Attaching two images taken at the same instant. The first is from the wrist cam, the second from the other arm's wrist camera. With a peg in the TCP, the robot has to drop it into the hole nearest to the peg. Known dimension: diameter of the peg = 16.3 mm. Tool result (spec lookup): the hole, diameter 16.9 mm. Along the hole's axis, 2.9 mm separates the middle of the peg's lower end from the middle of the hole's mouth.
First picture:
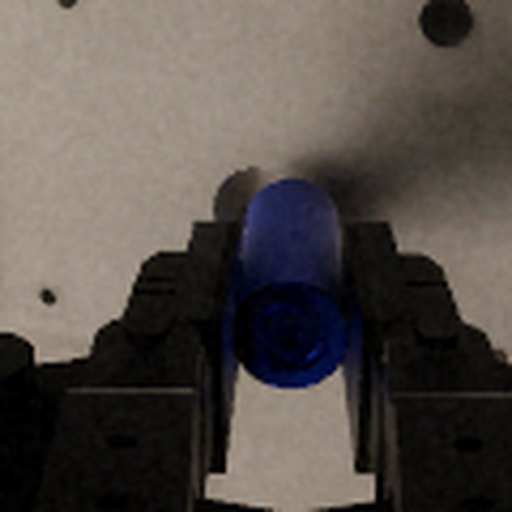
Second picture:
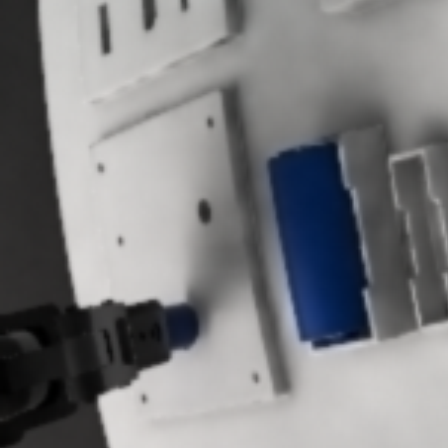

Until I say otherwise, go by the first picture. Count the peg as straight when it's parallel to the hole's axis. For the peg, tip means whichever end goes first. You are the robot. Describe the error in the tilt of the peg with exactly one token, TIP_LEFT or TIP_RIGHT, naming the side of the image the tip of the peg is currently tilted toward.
TIP_LEFT
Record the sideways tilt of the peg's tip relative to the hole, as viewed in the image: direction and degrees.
Left, 15°
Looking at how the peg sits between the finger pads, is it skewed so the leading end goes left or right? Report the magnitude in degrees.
Right, 1°
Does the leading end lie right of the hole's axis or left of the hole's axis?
Right
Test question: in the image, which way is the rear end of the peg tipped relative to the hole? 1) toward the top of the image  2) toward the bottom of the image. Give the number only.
1
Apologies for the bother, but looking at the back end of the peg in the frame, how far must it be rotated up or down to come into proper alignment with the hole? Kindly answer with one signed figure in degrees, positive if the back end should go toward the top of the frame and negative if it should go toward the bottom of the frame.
-2°
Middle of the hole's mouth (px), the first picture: (258,213)
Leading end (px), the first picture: (292,221)
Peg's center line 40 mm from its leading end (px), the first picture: (290,312)
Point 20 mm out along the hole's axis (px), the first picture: (222,254)
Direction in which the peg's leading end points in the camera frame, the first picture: [0.00, -0.24, 0.97]
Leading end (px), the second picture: (185,325)
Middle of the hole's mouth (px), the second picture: (182,326)
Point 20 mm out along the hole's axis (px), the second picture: (143,338)
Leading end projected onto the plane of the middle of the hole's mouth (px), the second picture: (190,323)
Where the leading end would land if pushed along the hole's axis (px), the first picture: (296,215)
